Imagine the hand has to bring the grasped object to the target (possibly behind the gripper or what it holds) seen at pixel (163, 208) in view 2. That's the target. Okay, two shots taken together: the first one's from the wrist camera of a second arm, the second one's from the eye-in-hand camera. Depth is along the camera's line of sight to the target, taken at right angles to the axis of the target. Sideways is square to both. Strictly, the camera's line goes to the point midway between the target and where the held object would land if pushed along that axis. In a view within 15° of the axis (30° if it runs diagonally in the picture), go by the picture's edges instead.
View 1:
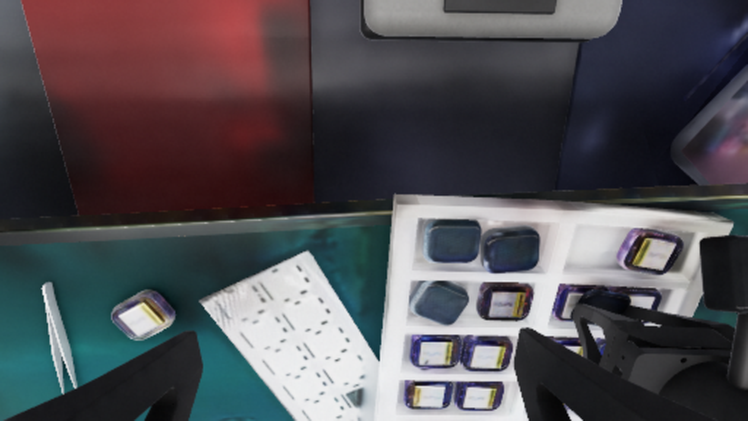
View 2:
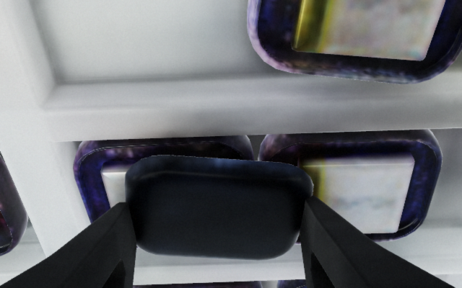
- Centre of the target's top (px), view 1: (581, 306)
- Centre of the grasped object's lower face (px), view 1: (600, 308)
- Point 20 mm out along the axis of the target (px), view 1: (594, 321)
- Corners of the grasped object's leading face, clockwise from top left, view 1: (586, 287), (635, 295), (612, 327), (566, 320)
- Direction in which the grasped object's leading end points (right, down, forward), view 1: [-0.03, -0.50, 0.87]
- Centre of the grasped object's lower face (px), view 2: (216, 210)
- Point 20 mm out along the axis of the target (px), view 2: (154, 268)
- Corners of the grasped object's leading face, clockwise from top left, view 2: (121, 151), (322, 164), (290, 256), (129, 248)
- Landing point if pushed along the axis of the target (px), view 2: (216, 201)
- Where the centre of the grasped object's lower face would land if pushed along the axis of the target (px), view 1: (597, 305)
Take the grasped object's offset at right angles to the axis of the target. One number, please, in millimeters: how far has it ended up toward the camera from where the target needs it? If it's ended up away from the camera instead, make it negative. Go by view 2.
+4.2 mm
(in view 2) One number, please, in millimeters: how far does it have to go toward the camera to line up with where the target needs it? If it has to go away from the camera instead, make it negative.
-4.2 mm
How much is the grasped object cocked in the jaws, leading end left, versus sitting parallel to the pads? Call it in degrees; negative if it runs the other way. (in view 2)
-1.0
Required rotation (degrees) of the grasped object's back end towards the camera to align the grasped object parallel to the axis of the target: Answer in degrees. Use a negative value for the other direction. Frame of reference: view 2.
7.2
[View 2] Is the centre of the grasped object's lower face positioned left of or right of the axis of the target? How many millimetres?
13.9 mm right
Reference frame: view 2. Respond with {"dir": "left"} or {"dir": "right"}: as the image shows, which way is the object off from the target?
{"dir": "right"}
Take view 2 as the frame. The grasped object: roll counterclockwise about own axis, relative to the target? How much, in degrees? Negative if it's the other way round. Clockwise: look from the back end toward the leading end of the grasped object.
-9.0
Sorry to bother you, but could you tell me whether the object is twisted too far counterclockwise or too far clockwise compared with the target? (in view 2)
Clockwise
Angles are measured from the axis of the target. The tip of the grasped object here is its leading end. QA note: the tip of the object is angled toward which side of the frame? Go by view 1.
Right
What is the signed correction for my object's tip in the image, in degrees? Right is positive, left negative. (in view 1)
-5.4°
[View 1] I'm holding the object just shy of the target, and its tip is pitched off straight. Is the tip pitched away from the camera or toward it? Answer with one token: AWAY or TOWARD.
TOWARD
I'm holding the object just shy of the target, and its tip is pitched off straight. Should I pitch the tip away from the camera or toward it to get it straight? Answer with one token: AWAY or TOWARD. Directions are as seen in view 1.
AWAY
